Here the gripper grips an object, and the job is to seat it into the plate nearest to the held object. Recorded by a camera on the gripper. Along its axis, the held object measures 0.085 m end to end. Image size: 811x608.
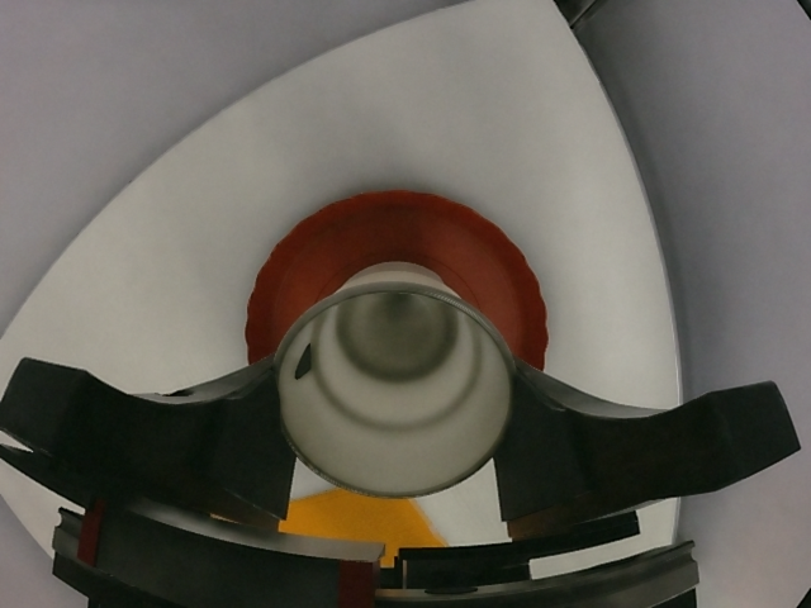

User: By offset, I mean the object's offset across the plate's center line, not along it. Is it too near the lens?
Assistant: Yes
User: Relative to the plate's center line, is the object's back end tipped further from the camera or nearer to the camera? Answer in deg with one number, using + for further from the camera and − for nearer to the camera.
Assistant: 1
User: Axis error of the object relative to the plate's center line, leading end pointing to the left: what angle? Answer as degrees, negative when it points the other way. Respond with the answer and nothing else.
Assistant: 0
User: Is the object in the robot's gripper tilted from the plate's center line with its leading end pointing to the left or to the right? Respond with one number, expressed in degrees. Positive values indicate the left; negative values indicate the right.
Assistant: 0
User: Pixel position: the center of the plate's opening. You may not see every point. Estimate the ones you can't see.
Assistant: (396, 354)
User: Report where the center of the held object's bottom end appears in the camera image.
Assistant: (396, 325)
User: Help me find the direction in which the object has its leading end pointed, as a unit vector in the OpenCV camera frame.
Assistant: [-0.01, -0.25, 0.97]
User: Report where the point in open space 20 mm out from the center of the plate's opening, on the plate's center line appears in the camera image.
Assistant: (395, 368)
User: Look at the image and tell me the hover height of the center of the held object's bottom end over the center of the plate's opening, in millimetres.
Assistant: 4 mm
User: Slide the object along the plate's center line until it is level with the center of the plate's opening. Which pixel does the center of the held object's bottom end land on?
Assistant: (396, 323)
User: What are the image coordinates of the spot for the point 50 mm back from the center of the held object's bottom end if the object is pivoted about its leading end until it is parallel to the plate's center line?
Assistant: (395, 363)
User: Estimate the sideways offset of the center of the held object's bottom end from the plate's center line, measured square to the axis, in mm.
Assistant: 17 mm
